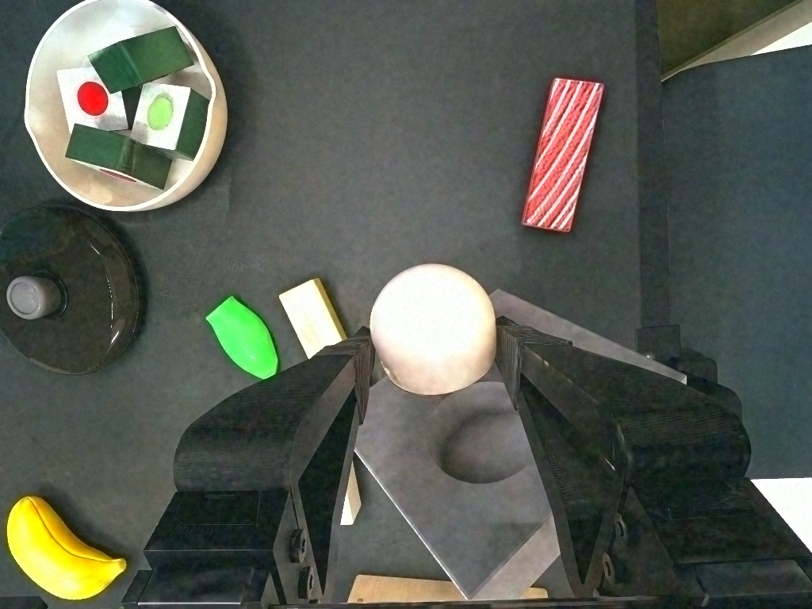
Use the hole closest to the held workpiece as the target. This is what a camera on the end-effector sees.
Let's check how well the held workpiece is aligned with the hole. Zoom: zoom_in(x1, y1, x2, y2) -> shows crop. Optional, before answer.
zoom_in(260, 150, 650, 540)
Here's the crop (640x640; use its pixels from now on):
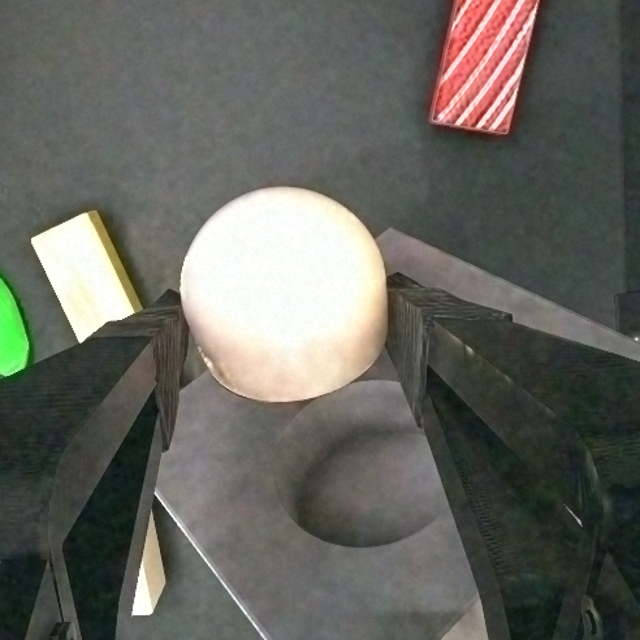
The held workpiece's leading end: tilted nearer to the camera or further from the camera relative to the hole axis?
Nearer
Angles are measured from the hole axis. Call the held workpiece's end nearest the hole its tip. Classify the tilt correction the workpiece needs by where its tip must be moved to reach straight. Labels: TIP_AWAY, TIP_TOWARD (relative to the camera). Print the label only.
TIP_AWAY
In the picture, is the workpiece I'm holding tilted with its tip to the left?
Yes
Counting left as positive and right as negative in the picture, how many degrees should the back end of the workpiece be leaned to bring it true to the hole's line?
7°
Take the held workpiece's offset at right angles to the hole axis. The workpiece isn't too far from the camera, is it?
Yes, it is.
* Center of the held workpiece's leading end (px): (294, 338)
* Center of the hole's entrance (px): (365, 455)
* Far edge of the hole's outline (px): (336, 387)
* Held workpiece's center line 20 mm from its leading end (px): (276, 257)
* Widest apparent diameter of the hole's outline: 194 px
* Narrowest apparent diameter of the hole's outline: 164 px
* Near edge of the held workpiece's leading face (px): (319, 401)
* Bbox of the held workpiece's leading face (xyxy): [206, 281, 387, 406]
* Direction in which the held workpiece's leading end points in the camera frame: [0.22, 0.81, 0.54]
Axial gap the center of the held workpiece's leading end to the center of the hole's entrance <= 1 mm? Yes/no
No
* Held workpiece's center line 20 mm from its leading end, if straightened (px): (264, 264)
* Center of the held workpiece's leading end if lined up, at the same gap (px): (329, 364)
